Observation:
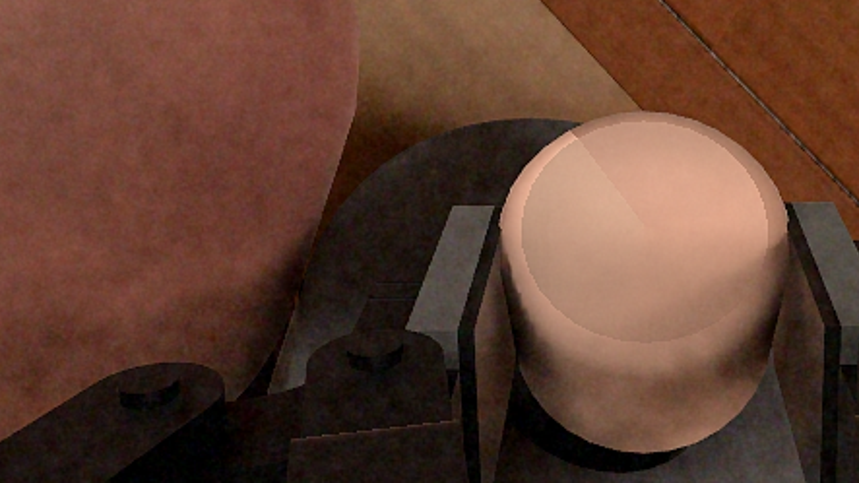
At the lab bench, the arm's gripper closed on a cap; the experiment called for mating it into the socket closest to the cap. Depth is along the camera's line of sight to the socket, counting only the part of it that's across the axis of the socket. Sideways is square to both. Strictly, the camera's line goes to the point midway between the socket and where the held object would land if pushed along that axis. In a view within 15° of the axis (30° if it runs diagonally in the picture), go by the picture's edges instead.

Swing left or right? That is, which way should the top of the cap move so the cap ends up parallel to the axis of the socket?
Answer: right
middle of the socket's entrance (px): x=599, y=349
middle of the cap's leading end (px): x=642, y=324
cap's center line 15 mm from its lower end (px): x=643, y=274
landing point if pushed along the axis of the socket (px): x=620, y=355
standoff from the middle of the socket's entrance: 8.3 mm
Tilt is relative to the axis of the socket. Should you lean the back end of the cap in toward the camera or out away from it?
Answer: away
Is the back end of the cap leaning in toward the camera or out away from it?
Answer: toward
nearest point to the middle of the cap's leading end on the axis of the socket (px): x=621, y=318
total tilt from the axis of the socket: 22°
